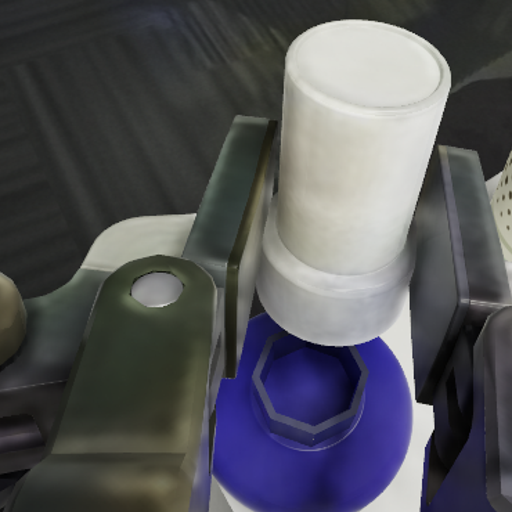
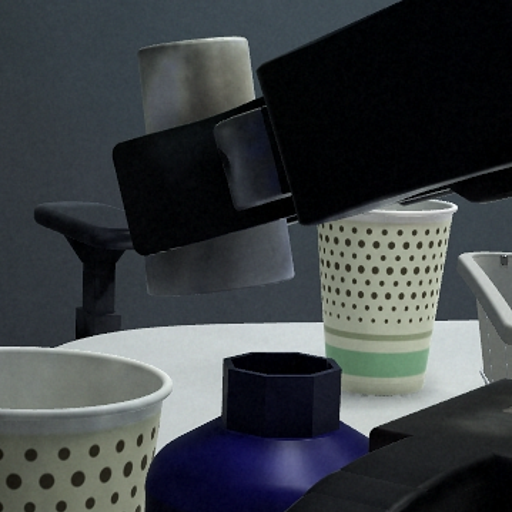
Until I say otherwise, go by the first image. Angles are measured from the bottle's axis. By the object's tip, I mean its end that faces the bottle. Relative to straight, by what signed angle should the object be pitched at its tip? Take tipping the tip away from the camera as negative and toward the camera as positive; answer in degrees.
-9.6°
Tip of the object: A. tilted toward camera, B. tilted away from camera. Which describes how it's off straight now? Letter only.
A
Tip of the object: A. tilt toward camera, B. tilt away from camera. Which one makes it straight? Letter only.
B
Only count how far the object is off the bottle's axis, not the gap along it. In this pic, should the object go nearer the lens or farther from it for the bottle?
Nearer
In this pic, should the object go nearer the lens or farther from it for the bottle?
Nearer
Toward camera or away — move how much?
14 mm toward the camera.
